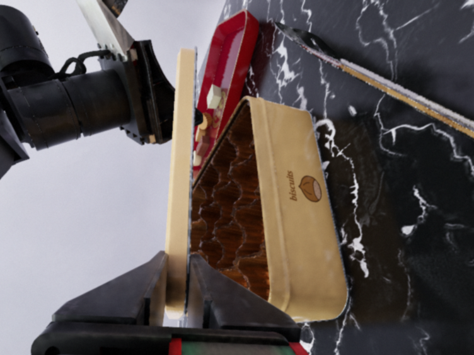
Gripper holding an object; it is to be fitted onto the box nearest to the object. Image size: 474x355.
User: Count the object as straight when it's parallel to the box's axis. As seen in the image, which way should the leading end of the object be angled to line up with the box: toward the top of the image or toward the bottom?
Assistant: bottom
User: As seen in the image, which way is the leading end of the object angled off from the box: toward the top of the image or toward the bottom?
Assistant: top
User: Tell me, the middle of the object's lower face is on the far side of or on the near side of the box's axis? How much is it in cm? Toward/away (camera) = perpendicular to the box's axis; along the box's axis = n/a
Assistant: Hard to tell from this view: somewhere between 2.60 cm to the near side and 1.30 cm to the near side. I'd look again from closer, or from another side.
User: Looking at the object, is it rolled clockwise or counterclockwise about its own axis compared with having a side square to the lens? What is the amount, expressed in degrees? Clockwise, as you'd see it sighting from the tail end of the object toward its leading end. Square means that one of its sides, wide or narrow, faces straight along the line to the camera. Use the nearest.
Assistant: 23.8 degrees counterclockwise
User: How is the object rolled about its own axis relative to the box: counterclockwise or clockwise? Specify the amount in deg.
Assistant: 3.2 degrees clockwise
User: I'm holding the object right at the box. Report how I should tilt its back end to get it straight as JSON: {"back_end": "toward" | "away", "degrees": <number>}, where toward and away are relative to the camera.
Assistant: {"back_end": "toward", "degrees": 12.9}
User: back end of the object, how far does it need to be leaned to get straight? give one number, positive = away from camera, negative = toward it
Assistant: -12.9°
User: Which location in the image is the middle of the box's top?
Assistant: (211,228)
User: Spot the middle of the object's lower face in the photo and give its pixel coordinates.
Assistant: (186,212)
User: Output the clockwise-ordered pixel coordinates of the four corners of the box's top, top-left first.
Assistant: (249,82), (275,315), (186,327), (186,193)
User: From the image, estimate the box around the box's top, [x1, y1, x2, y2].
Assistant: [186, 82, 275, 327]
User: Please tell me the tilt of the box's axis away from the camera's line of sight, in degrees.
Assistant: 69.6
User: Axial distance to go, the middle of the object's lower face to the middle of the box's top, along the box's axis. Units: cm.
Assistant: 3.32 cm
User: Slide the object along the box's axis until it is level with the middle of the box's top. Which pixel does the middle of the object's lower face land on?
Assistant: (220,216)
